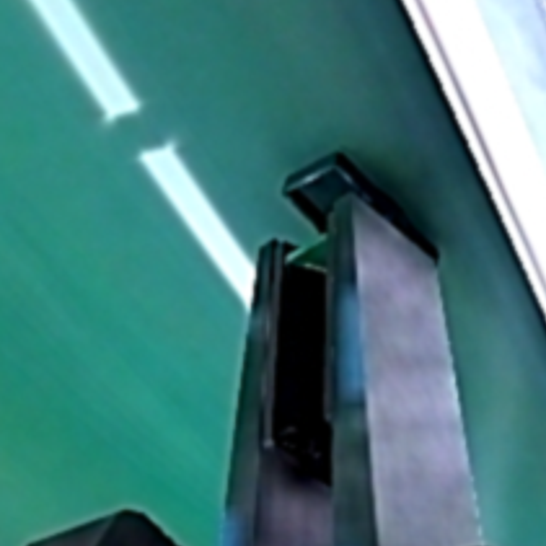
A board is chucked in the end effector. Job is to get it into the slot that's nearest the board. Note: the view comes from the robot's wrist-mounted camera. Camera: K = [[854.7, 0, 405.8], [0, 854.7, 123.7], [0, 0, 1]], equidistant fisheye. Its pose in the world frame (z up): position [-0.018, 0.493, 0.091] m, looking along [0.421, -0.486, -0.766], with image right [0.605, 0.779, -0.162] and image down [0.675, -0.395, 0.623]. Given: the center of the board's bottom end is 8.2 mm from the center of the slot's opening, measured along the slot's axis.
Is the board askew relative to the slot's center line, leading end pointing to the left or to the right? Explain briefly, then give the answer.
Leading end at (352, 259)
10 mm back along its center line: (365, 306)
If it were straight, that would be at (341, 299)
The difference has a component of 25.6 px to the right
At about 5.38 px/mm, that's 25.6 / 5.38 = 4.8 mm
Its rear end leans asin(4.8 / 10) = 29° that way, so its leading end points to the left
Final answer: left
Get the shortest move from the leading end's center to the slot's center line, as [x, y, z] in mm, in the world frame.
[0.2, -0.2, 0.0]
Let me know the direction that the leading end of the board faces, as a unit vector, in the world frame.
[-0.49, -0.15, -0.86]
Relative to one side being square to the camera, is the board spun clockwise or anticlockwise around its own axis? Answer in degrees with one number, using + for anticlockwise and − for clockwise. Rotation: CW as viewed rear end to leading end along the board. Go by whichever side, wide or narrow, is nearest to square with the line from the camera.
32
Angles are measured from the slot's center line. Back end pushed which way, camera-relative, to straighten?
Toward the camera.
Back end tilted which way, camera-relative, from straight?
Away from the camera.
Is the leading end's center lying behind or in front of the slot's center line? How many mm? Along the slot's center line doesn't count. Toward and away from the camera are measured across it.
in front, 0.3 mm
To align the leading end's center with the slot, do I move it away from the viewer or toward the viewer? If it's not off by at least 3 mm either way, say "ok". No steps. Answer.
ok
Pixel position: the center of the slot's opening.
(360, 230)
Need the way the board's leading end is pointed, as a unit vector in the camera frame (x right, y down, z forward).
[-0.28, -0.81, 0.52]
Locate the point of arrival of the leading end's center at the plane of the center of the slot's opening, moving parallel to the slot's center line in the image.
(360, 229)
